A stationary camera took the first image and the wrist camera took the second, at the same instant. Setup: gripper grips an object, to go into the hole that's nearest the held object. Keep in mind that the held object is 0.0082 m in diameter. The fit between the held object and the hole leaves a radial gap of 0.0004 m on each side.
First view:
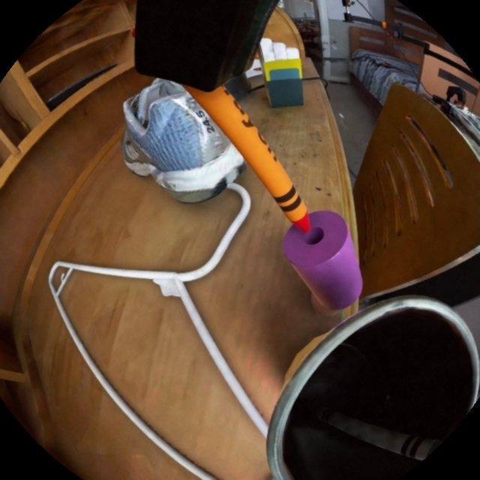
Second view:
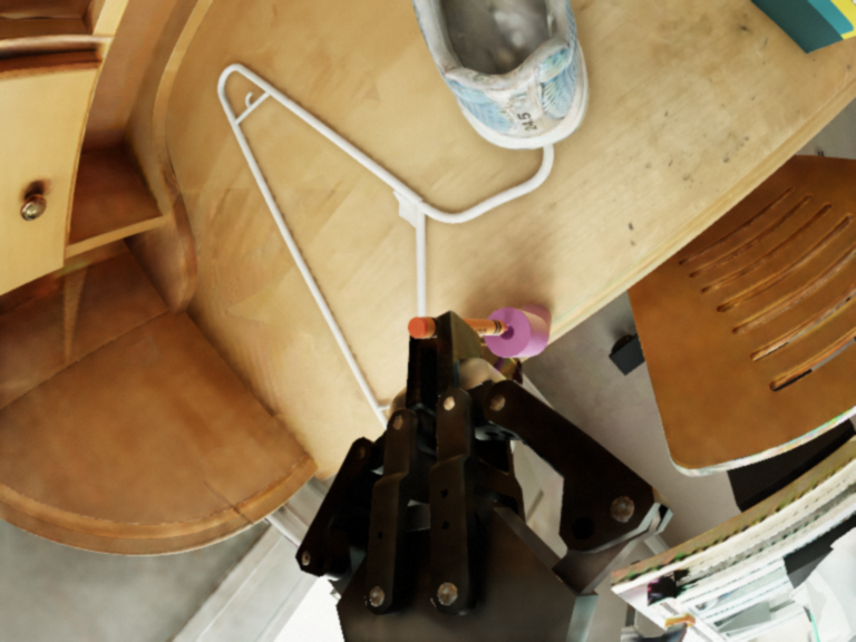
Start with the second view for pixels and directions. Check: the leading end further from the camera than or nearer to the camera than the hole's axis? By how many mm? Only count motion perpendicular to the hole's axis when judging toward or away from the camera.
0.4 mm further

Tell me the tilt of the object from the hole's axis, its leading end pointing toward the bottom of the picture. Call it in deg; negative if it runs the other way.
-3

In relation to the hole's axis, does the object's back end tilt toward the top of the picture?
no

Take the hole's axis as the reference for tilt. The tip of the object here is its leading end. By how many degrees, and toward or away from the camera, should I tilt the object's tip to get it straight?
2 degrees, away from the camera.

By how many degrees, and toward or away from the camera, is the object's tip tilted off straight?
2 degrees, toward the camera.
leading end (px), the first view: (307, 230)
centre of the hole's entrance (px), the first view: (313, 235)
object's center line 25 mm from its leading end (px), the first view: (279, 185)
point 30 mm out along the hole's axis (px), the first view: (280, 177)
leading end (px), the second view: (505, 327)
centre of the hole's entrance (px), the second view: (506, 332)
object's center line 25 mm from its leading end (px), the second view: (487, 327)
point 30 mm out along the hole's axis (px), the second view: (487, 329)
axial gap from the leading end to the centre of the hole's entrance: 2.4 mm
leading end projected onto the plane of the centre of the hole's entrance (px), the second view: (506, 327)
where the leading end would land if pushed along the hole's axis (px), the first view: (309, 233)
